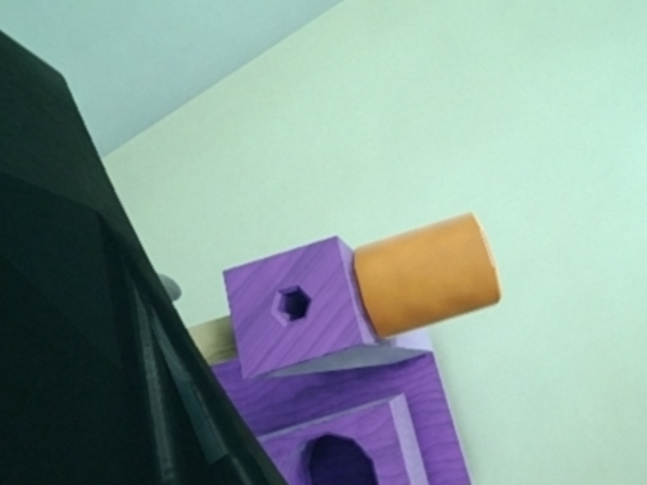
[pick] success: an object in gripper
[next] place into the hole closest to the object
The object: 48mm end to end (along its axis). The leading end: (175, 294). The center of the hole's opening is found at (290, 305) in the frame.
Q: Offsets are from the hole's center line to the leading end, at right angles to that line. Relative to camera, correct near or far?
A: Near
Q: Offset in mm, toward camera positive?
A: -8.1 mm
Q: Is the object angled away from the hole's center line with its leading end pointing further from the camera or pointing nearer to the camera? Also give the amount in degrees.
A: Can't tell exactly from this view: somewhere between 25° nearer and 15° further. A closer look or another angle would help.
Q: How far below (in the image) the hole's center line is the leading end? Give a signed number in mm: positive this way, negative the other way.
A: 2.6
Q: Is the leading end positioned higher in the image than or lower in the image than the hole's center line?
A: lower
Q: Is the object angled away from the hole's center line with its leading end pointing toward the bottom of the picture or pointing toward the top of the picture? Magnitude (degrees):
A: Unclear from this view: probably between 4° up and 36° down. I'd look again from closer, or from another side.
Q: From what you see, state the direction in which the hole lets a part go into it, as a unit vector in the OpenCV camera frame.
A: [0.07, 0.21, 0.97]
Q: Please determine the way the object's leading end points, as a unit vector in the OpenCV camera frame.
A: [0.11, 0.28, 0.95]
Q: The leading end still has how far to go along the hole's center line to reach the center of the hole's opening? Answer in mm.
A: 20.4 mm
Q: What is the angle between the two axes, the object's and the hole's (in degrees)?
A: 5°
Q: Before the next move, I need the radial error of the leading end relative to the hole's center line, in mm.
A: 8.6 mm
